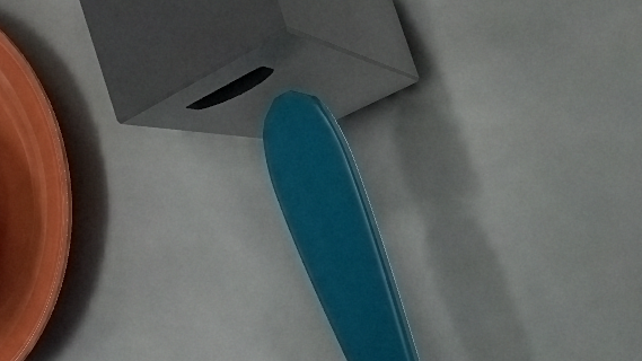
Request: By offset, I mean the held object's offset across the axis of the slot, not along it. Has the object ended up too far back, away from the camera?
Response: No
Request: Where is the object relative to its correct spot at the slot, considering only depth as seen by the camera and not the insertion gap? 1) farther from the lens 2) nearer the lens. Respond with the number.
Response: 2
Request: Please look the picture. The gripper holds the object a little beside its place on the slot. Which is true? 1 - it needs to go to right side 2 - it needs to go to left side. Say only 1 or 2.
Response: 2
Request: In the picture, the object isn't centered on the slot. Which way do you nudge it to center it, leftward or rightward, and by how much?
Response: Leftward, 7 mm
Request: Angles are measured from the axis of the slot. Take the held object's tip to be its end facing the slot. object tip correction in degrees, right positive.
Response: 3
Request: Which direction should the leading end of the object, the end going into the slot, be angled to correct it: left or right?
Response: right
